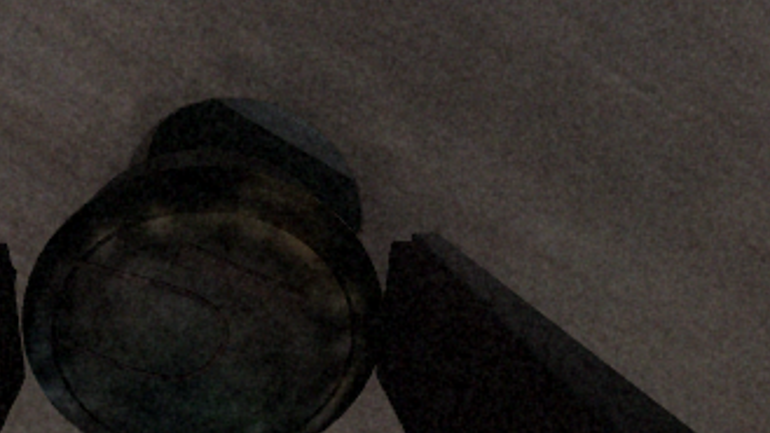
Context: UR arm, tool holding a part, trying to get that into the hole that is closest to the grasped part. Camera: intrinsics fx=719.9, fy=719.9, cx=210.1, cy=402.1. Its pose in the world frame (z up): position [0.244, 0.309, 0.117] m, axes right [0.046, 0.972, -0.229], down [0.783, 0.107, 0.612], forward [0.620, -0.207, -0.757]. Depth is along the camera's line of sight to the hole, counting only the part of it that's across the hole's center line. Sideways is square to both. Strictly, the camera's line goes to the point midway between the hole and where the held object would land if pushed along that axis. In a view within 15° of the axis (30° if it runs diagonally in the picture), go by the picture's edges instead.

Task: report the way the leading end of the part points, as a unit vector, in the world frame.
[-0.03, -0.25, -0.97]
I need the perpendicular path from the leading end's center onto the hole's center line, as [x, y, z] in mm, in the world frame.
[2.8, -0.6, 0.0]
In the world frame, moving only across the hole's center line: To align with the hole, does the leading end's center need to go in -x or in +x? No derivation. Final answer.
+x
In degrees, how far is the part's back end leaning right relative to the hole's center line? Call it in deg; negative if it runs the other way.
14
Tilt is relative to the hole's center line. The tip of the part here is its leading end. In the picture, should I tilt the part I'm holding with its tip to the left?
No
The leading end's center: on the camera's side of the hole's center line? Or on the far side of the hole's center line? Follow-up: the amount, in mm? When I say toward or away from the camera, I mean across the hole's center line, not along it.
camera's side, 2.8 mm
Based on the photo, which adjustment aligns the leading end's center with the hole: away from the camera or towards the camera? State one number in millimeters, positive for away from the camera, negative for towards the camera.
2.8
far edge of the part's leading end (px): (158, 389)
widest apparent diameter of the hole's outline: 248 px
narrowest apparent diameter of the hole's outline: 225 px
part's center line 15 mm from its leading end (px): (206, 345)
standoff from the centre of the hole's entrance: 27.5 mm
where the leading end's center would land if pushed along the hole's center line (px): (240, 212)
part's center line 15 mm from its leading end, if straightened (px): (178, 341)
